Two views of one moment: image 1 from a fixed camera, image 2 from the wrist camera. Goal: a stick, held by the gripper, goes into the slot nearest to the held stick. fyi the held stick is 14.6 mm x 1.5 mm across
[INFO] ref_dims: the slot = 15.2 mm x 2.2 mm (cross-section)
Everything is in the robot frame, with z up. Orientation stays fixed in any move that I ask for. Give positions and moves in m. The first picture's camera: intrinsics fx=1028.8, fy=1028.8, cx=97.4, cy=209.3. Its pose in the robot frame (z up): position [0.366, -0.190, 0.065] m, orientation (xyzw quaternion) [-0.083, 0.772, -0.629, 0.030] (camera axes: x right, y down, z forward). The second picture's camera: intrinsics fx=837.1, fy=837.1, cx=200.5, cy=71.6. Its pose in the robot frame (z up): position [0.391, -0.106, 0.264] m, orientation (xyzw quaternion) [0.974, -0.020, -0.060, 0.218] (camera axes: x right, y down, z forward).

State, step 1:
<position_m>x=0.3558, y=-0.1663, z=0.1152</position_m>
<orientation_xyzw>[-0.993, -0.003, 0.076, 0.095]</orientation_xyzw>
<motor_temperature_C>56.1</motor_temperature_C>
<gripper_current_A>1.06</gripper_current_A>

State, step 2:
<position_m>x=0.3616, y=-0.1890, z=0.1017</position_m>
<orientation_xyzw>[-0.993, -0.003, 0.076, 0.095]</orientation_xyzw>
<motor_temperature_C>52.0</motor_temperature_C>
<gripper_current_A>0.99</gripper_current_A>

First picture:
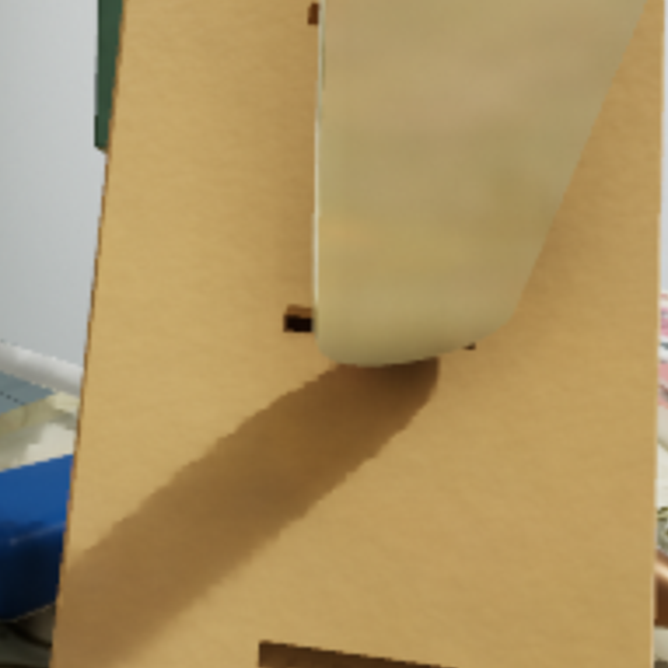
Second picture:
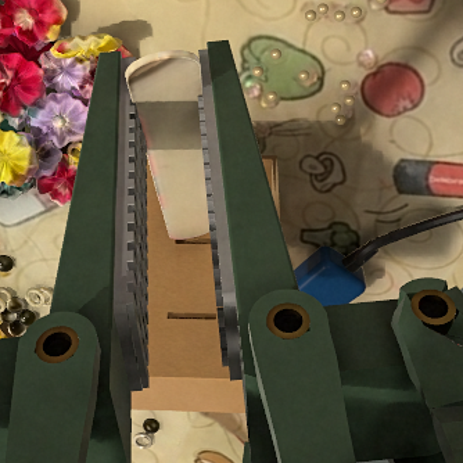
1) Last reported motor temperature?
52.0 C
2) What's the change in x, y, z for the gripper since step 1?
x=0.0058, y=-0.0227, z=-0.0135
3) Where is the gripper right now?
x=0.3616, y=-0.1890, z=0.1017
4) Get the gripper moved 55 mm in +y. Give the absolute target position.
x=0.3616, y=-0.1340, z=0.1017
